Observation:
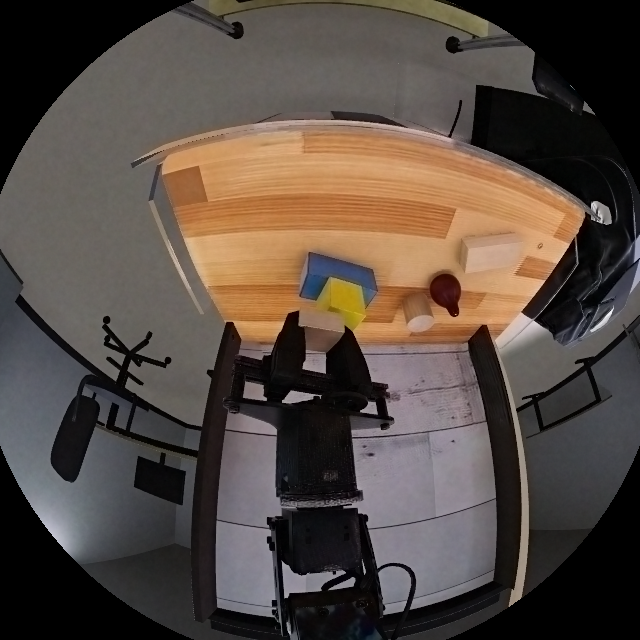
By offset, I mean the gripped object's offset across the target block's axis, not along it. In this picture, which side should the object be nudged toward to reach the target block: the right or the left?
It should be nudged toward the right.

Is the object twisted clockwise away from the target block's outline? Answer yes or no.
No

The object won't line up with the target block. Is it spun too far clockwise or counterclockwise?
It's spun 7° too far counterclockwise.

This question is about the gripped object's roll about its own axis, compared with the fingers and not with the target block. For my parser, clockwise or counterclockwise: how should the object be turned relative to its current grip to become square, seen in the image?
clockwise

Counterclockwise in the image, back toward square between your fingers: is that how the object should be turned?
No

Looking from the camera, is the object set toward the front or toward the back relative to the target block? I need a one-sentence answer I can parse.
It is set toward the front.

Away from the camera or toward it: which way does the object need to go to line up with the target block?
away

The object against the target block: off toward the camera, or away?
toward the camera
